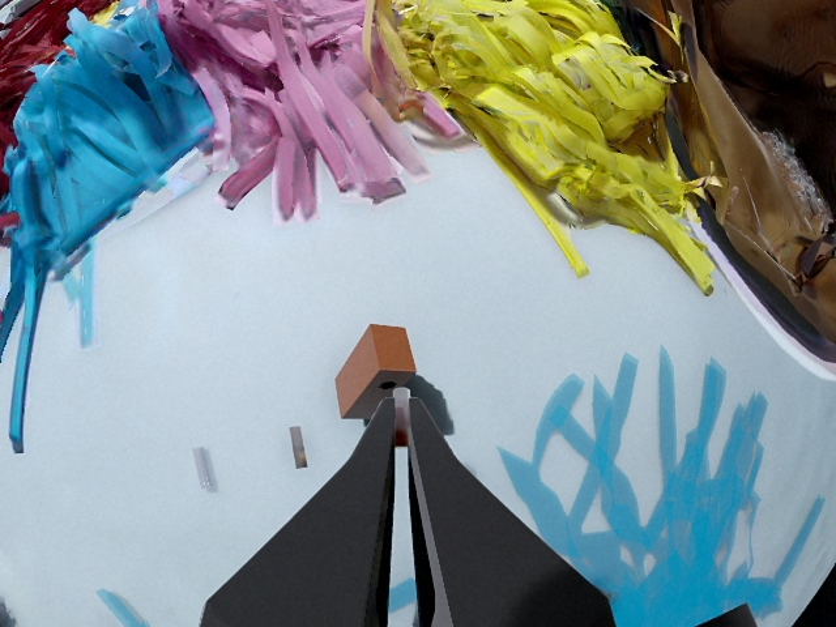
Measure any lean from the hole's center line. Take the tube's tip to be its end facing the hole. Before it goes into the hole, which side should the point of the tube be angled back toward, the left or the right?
It should be angled back toward the left.

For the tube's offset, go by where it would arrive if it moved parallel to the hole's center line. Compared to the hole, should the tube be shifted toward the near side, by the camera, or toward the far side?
Toward the far side, 5 mm.

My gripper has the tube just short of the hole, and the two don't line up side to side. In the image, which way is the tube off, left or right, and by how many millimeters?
Right, 4 mm
